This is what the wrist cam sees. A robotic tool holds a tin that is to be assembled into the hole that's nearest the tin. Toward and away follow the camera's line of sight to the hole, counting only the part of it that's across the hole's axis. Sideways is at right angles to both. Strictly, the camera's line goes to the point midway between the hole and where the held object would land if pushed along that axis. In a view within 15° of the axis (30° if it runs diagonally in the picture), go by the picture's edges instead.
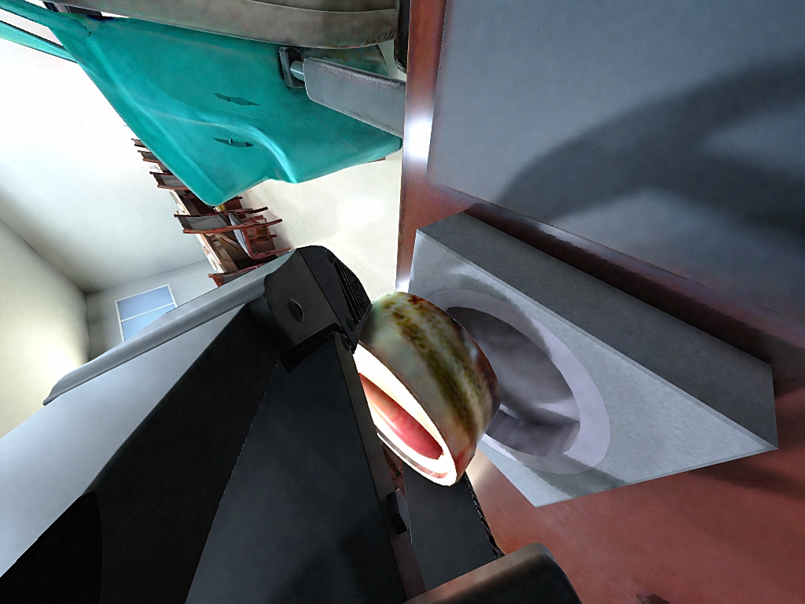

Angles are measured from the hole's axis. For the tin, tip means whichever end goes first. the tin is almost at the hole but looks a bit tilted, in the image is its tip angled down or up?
its tip is angled up.
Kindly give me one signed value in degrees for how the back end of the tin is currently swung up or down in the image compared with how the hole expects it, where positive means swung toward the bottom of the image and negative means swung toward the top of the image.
+5.7°
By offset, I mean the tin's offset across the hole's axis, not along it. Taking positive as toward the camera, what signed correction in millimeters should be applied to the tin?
+5.3 mm
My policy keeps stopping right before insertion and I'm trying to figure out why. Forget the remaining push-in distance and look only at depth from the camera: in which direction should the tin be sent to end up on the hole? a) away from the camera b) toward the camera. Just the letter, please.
b
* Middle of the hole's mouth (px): (482, 381)
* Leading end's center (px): (425, 358)
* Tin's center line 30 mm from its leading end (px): (382, 402)
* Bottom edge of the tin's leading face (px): (488, 419)
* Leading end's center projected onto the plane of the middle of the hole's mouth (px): (441, 345)
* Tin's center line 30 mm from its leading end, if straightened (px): (377, 397)
